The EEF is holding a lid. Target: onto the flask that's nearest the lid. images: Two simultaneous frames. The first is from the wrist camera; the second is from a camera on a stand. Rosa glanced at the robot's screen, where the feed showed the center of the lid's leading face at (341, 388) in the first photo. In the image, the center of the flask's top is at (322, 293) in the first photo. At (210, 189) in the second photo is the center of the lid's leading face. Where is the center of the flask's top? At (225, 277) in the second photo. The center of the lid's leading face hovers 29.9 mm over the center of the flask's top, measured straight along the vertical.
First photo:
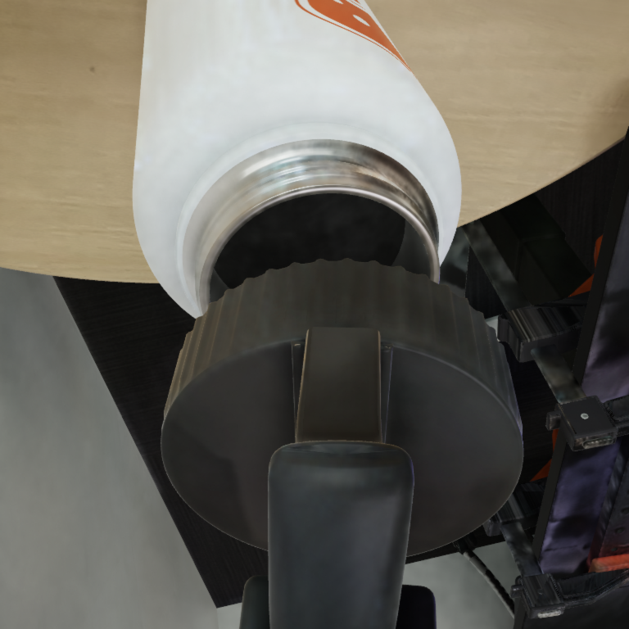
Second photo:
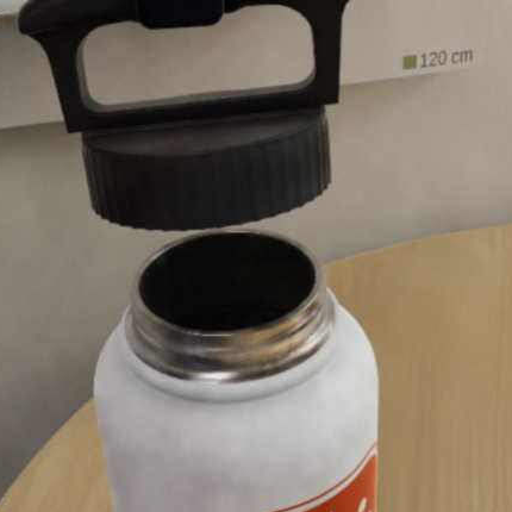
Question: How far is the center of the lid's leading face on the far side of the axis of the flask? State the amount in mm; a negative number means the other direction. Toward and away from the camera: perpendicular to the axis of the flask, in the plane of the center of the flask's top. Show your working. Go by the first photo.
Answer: The first photo: leading end at (341, 388), flask at (322, 293)
The second photo: leading end at (210, 189), flask at (225, 277)
Let g be the gap along the axis, d the offset away from the first photo's camera, and s the offset to the right in the first photo
s ≈ -1.0 mm
In the first photo it looks 20.1 mm out along the axis: 0.62 g + 0.79 d = 20.1
In the second photo it looks 25.2 mm out along the axis: 0.83 g - 0.07 d - 0.55 s = 25.2
Solving: g = 29.9 mm, d = 2.0 mm
=> 2.0

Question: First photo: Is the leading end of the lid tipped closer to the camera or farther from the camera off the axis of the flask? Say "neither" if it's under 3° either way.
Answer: neither

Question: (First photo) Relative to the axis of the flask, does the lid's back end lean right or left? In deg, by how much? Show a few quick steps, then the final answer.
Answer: Leading end at (341, 388)
50 mm back along its center line: (335, 619)
If it were straight, that would be at (397, 609)
The difference has a component of 62.5 px left
At about 6.33 px/mm, that's 62.5 / 6.33 = 9.9 mm
Its back end leans asin(9.9 / 50) = 11° that way, so its leading end points right
=> 11° left
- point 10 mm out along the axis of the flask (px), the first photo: (329, 319)
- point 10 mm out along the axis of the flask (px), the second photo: (223, 248)
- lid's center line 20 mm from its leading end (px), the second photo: (202, 120)
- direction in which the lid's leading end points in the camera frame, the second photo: [0.12, 0.92, 0.38]
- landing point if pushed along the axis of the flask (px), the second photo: (218, 276)
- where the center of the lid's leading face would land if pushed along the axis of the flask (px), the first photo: (320, 301)

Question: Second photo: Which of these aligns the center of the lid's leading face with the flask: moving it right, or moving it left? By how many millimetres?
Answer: 2.2 mm right

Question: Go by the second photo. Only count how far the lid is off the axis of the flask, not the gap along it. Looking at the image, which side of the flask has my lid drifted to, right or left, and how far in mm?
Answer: Left, 2.2 mm
